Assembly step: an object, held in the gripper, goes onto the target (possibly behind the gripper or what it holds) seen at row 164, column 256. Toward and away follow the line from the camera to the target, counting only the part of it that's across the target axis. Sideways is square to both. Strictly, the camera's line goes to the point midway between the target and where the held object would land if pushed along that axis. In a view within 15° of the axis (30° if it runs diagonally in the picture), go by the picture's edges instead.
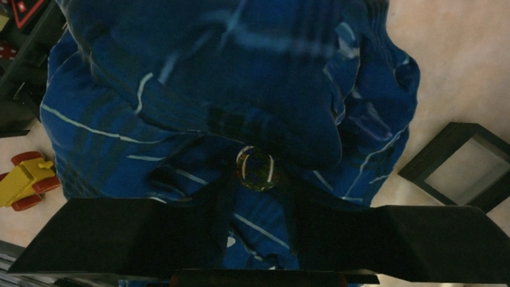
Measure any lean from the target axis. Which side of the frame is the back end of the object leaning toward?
Right
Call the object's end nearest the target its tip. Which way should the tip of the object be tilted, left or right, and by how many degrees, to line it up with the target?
Right, 7 degrees
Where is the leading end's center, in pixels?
[259, 168]
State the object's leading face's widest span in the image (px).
46 px
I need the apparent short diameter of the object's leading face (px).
43 px
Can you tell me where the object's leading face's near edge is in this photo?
[267, 147]
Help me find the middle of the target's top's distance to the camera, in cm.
16.3 cm
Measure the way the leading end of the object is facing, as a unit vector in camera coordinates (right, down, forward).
[0.02, -0.20, 0.98]
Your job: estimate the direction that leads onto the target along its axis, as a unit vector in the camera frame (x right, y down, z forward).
[0.15, -0.19, 0.97]
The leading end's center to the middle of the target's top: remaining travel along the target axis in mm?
Hard to tell from this far: about 4 to 22 mm. A closer look would settle it.
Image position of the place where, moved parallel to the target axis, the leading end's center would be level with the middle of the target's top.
[260, 164]
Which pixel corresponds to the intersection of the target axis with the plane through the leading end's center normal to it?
[254, 168]
